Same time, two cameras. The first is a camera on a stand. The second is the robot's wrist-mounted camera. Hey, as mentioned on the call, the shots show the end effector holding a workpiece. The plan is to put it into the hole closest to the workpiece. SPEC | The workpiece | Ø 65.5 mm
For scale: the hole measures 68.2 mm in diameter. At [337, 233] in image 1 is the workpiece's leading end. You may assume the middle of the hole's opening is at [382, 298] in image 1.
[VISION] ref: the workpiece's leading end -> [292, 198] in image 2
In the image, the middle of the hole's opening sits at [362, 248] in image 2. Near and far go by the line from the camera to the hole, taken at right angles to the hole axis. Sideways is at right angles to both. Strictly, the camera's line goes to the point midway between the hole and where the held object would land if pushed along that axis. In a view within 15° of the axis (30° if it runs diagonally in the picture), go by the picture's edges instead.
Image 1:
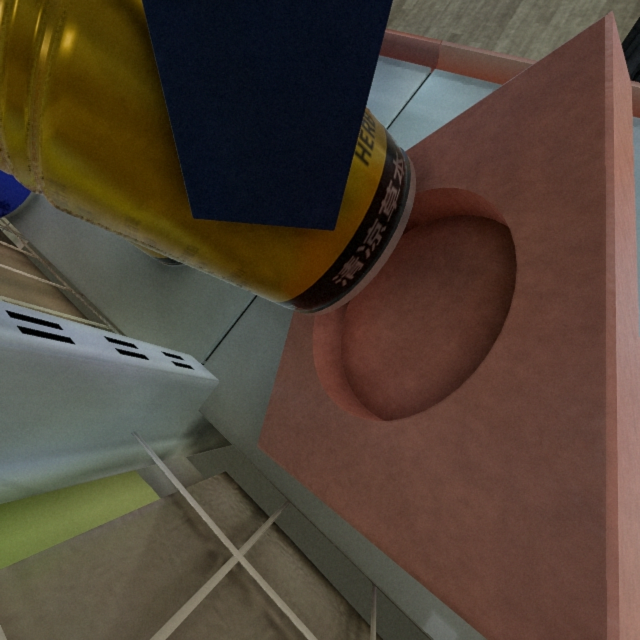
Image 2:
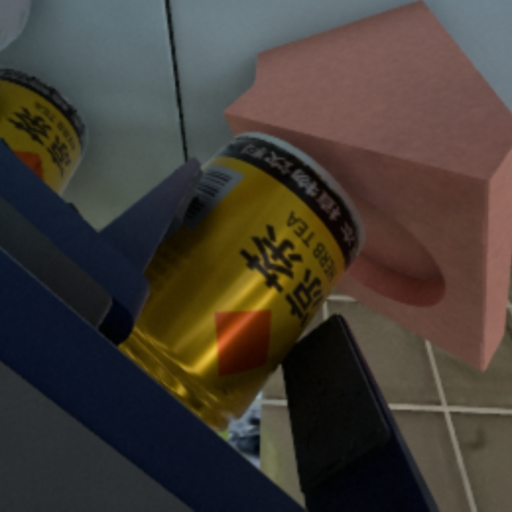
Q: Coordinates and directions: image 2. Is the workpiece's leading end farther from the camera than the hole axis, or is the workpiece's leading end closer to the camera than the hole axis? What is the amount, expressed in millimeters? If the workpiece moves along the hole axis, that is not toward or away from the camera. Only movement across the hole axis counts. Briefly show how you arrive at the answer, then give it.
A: Image 2: leading end at [292, 198], hole at [362, 248]
Image 1: leading end at [337, 233], hole at [382, 298]
Let g be the gap along the axis, d the offset away from image 2's camera, and s the offset to the right in image 2
s ≈ -33.4 mm
In image 2 it looks 1.1 mm out along the axis: 0.91 g + 0.41 d + 0.05 s = 1.1
In image 1 it looks -13.0 mm across the axis (down is positive): 0.99 d + 0.15 s = -13.0
Solving: g = 6.7 mm, d = -8.1 mm
So: Closer, 8.1 mm
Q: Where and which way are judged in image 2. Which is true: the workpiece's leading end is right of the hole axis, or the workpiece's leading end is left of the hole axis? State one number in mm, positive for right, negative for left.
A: -33.4
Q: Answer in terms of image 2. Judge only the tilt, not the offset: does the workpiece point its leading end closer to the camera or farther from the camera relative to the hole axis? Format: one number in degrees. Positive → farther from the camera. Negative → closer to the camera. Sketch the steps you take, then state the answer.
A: If it were straight, the workpiece would be seen about 67° from end-on
It's seen about 65° from end-on
Its back end leans 67 - 65 = 2° closer to the camera, so its leading end points farther from the camera
So: 2
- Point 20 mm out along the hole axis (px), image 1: [329, 269]
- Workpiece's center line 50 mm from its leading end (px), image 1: [202, 139]
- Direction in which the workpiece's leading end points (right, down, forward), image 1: [0.76, 0.33, 0.55]
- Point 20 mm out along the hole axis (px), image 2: [333, 285]
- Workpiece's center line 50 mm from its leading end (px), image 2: [205, 298]
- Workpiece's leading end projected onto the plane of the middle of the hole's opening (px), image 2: [302, 187]
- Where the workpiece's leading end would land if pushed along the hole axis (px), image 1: [350, 241]
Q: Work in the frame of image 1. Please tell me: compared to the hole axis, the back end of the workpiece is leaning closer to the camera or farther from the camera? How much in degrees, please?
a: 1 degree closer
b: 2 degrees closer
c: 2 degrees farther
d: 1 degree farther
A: b
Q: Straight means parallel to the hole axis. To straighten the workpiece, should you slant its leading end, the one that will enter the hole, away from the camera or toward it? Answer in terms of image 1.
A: toward
